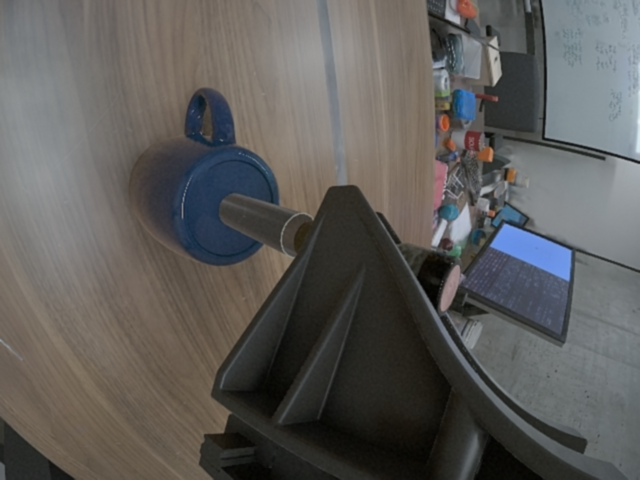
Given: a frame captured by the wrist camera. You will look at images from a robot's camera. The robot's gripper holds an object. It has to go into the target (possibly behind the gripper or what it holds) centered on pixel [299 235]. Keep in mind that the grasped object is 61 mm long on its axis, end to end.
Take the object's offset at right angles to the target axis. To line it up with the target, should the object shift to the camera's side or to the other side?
the camera's side

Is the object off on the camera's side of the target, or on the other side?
the other side

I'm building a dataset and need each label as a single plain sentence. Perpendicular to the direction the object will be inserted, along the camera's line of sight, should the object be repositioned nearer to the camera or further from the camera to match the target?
It should be repositioned nearer to the camera.

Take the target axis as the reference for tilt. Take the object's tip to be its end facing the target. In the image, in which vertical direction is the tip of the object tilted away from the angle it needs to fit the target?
Down
